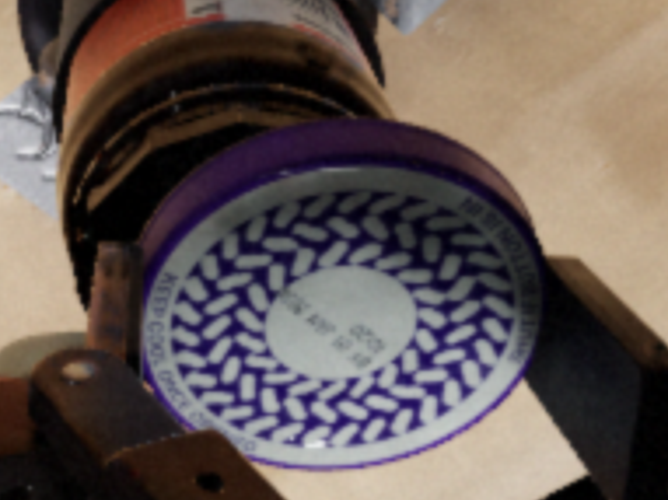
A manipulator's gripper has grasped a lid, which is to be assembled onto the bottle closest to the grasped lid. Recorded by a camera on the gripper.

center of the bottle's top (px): (247, 277)
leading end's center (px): (332, 289)
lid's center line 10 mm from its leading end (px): (342, 331)
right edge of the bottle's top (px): (419, 241)
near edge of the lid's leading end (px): (298, 119)
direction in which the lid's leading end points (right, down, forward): [-0.01, -0.49, 0.87]
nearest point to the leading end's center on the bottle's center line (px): (253, 309)
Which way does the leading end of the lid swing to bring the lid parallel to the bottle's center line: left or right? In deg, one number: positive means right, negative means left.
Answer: -1
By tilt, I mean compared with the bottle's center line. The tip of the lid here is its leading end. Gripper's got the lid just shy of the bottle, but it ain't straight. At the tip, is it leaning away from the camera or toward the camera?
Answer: Toward
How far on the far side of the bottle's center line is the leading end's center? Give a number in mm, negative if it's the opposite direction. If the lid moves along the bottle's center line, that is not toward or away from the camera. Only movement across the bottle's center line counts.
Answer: -0.8
